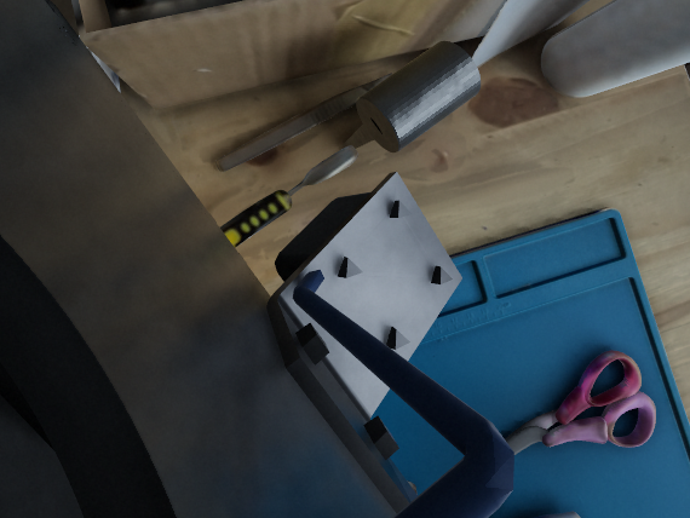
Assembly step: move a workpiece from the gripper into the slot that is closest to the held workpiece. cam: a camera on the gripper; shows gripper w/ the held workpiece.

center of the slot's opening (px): (376, 125)
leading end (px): (356, 149)
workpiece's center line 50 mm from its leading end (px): (260, 216)
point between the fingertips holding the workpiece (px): (205, 254)
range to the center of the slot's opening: 18.7 cm
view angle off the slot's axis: 70 degrees
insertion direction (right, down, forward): [0.81, -0.57, 0.10]

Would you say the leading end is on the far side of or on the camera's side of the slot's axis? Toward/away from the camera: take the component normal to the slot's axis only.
camera's side

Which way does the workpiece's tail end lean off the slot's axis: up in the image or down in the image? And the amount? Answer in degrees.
0 degrees
